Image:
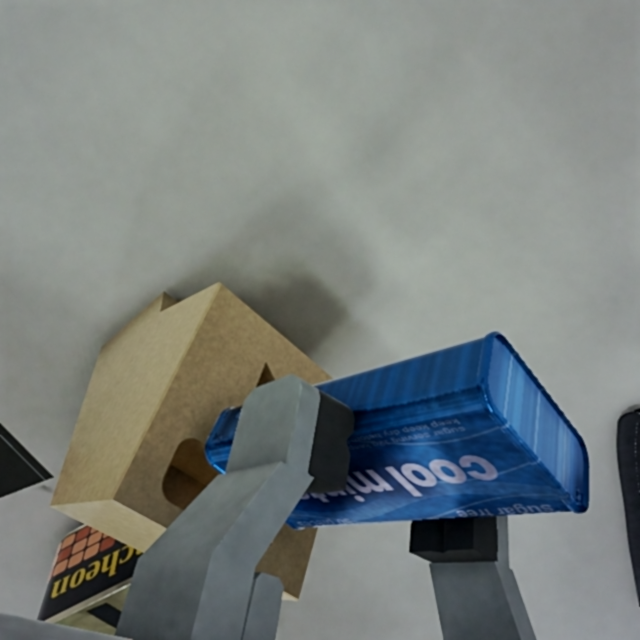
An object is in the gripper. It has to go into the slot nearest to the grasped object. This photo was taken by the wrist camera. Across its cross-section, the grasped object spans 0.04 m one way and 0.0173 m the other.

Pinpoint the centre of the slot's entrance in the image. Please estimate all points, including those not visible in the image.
(227, 496)

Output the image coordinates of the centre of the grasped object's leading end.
(264, 469)

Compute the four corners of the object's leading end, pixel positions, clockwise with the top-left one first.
(226, 400), (320, 481), (301, 536), (197, 455)

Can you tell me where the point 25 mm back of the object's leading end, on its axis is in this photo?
(331, 458)

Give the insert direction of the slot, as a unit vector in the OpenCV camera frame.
[-0.71, 0.26, 0.65]

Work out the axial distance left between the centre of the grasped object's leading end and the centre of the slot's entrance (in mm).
13.2 mm

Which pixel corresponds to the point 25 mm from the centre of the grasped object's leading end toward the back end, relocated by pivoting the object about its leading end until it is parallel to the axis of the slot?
(331, 461)

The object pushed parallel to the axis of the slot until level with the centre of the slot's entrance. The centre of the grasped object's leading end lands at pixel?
(234, 473)

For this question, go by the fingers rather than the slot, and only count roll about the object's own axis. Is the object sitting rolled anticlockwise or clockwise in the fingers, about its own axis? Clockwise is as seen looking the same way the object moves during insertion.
Clockwise

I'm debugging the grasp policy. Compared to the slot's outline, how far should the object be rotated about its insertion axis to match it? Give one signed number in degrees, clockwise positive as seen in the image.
-5.2°

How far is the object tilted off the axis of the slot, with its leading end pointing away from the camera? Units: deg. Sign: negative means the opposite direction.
-0.6

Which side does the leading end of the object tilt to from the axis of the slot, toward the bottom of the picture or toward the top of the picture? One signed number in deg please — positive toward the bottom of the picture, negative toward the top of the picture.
1.2

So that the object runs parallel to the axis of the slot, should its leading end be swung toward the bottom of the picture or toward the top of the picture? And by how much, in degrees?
Up, 1.2°

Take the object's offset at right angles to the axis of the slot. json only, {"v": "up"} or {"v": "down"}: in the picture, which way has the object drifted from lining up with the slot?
{"v": "up"}

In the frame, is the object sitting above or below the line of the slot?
Above

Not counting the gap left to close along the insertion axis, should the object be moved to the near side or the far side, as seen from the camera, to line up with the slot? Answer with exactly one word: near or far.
near

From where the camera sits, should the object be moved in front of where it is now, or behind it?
in front
